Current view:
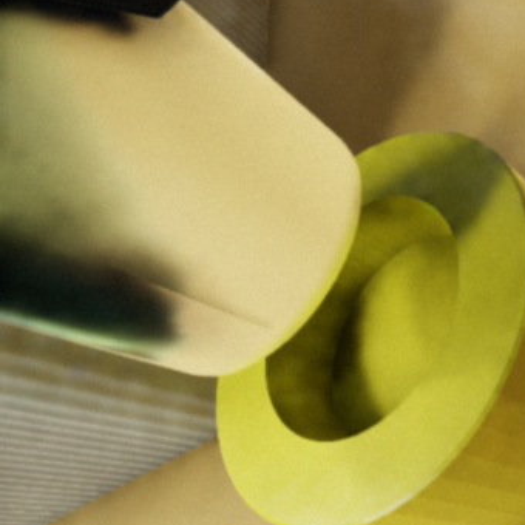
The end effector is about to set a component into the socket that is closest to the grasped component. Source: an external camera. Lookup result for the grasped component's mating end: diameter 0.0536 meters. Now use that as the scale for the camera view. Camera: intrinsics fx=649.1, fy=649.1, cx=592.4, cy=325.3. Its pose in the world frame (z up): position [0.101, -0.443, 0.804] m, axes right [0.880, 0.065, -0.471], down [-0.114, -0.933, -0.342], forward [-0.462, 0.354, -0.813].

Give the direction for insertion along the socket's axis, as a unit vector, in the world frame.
[0.00, 0.00, -1.00]

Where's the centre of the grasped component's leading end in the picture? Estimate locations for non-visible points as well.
[277, 257]

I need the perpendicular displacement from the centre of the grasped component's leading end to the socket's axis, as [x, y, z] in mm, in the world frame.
[2.4, -4.4, 0.0]

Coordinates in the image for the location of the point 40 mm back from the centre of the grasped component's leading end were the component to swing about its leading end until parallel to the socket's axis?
[36, 139]

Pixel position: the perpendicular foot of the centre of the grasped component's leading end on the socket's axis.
[279, 276]

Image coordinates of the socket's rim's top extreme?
[415, 198]

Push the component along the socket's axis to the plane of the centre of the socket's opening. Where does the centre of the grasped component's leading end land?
[351, 294]

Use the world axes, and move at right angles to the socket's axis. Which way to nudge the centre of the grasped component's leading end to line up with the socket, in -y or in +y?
-y

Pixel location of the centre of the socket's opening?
[355, 311]

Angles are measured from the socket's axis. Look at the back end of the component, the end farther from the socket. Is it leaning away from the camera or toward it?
Away

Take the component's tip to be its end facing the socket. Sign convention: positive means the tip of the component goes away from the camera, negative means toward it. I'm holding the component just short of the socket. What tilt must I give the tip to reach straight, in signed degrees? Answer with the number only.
3.5

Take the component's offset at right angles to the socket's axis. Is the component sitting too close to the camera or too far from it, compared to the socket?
Too far

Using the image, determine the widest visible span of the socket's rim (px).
266 px

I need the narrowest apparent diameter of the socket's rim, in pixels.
164 px

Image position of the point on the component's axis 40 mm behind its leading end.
[38, 129]

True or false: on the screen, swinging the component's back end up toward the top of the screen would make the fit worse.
True

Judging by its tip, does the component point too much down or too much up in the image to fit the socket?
down

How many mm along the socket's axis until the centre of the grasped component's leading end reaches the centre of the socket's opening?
18.8 mm

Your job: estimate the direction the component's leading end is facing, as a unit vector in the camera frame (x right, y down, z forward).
[0.50, 0.39, 0.77]

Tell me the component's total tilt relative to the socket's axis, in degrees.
4.1°
